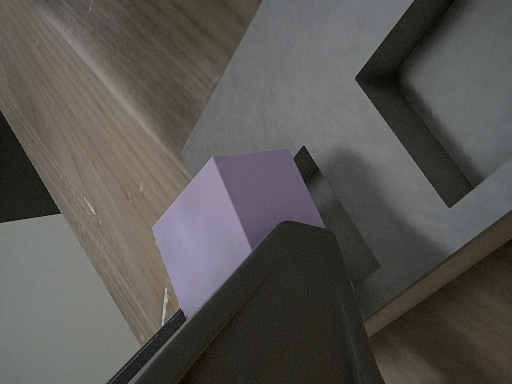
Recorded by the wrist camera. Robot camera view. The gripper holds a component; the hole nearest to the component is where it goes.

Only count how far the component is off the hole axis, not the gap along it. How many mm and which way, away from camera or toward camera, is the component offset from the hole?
3.5 mm toward the camera.
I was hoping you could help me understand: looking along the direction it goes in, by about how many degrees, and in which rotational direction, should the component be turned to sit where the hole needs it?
8.0° counterclockwise
